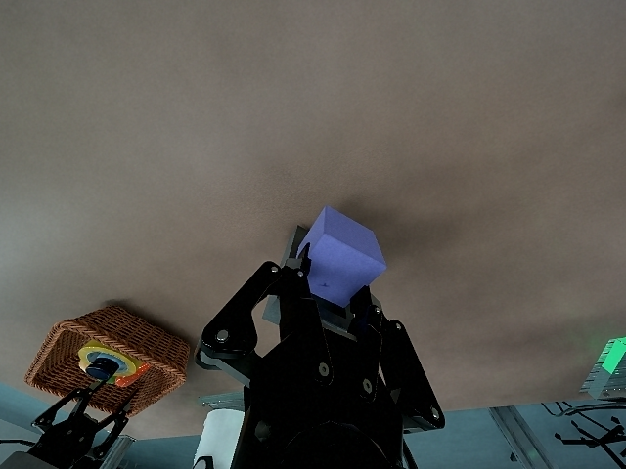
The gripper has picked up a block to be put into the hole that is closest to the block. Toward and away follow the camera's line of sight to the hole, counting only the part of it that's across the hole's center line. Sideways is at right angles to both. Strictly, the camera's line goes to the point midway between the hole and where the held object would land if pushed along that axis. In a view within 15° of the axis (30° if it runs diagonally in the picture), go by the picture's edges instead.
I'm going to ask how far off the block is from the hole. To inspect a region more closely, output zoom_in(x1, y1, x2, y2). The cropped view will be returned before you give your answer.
zoom_in(250, 230, 380, 360)
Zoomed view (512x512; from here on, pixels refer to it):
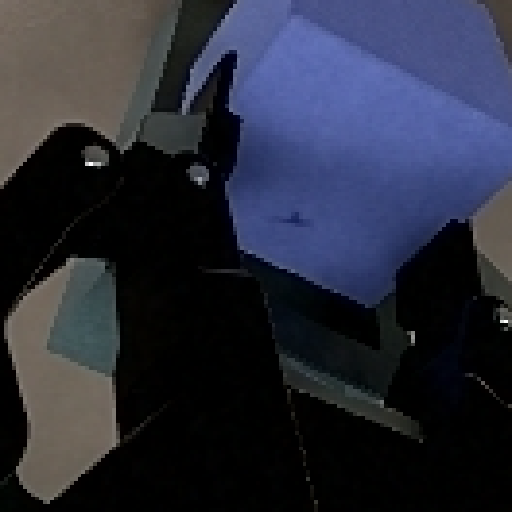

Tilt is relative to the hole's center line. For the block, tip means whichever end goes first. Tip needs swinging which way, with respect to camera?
Toward the camera.

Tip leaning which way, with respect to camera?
Away from the camera.

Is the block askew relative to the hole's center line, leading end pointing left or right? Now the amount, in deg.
0 deg

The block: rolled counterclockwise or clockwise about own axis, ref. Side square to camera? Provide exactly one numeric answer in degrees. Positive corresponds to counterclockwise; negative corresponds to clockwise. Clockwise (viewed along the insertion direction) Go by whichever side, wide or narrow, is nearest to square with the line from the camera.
+23

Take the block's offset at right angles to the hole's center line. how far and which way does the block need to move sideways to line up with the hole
8 mm right

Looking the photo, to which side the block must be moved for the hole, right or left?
Right
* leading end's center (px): (272, 178)
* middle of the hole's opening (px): (278, 214)
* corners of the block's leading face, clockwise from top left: (191, 67), (360, 151), (372, 312), (152, 213)
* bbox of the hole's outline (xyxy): [164, 101, 382, 353]
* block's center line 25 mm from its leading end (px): (322, 117)
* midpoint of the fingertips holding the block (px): (325, 122)
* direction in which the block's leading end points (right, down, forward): [-0.49, 0.73, 0.48]
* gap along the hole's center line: 7 mm
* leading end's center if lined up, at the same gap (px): (293, 197)
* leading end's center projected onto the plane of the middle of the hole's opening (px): (258, 194)
